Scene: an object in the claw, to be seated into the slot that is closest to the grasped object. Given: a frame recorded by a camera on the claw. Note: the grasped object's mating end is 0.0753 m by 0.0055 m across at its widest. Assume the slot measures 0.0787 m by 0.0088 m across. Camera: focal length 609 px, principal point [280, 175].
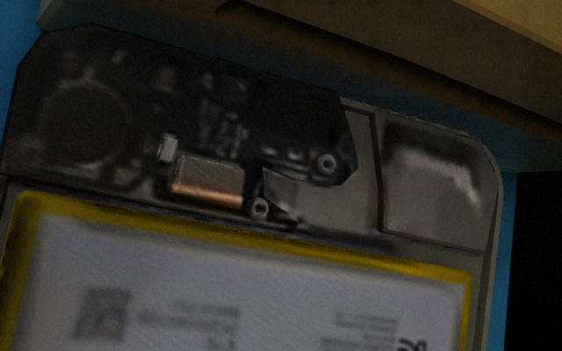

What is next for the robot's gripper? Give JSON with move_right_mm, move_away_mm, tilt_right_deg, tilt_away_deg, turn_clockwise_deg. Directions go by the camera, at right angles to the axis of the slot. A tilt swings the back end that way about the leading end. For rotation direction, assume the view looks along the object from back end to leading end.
{"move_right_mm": 22.3, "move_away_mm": 4.8, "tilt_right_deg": 1, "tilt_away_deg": 1, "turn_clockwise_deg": 10}

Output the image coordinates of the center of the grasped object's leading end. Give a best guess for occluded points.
[303, 85]

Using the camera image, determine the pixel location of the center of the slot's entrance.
[455, 93]

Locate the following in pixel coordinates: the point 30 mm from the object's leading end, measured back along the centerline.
[267, 289]

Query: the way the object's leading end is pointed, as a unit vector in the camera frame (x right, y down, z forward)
[0.17, -0.97, 0.14]

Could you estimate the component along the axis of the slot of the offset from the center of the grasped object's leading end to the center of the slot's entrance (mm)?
2.9 mm

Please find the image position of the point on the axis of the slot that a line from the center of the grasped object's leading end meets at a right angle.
[453, 112]

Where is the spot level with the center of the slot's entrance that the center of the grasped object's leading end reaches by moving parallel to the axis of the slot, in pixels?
[306, 66]

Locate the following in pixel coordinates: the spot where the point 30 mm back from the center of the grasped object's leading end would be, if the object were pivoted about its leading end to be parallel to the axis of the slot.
[271, 289]
